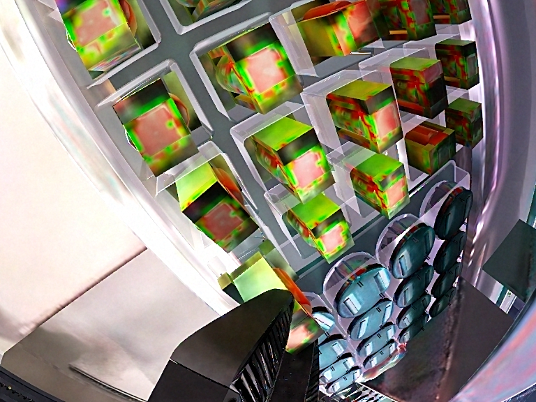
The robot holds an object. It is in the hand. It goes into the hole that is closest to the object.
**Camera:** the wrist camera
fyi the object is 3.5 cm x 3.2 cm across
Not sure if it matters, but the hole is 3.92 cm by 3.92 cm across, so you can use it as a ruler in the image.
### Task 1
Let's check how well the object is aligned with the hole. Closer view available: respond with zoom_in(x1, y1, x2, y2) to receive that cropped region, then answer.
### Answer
zoom_in(140, 190, 340, 390)
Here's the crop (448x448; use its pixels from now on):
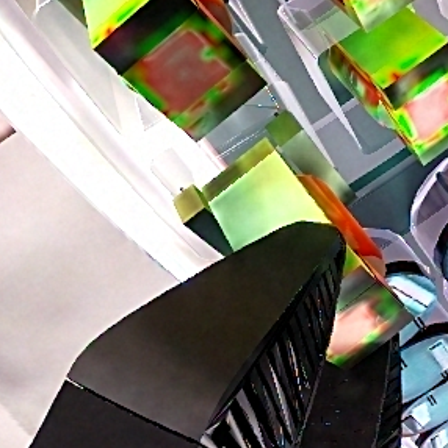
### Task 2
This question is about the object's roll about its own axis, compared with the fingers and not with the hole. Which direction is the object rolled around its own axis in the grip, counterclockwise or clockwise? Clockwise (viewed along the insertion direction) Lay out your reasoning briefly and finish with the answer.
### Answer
Across its leading end, its midline runs from [208, 213] to [300, 140]
Square in the fingers, that would run from [205, 210] to [303, 143]
So it's rolled about 5° counterclockwise
So: Counterclockwise
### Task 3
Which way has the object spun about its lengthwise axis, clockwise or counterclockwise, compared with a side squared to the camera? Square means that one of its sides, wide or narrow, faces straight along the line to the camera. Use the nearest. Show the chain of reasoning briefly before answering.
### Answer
Across its leading end, its midline runs from [208, 213] to [300, 140]
Square to the camera, that would run from [203, 209] to [304, 145]
So it's rolled about 8° counterclockwise
So: Counterclockwise
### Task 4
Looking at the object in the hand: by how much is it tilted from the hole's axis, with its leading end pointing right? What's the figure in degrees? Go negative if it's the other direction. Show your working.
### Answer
Leading end at [254, 177]
50 mm back along its center line: [348, 317]
If it were straight, that would be at [335, 323]
The difference has a component of 14.1 px right
At about 4.9 px/mm, that's 14.1 / 4.9 = 2.9 mm
Its tail end leans asin(2.9 / 50) = 3° that way, so its leading end points left
So: -3
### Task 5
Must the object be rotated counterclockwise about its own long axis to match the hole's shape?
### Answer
No
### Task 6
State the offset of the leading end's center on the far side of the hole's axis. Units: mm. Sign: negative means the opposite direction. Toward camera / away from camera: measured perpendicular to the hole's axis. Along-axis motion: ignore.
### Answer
0.0
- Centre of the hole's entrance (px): [249, 169]
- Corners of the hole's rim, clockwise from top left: [145, 163], [284, 76], [340, 173], [220, 247]
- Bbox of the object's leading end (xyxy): [179, 111, 322, 235]
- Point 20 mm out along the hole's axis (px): [277, 219]
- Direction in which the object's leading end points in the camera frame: [-0.42, -0.40, 0.82]
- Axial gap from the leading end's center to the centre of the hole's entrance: 3.4 mm
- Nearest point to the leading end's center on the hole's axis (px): [254, 177]
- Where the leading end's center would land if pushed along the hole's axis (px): [249, 169]
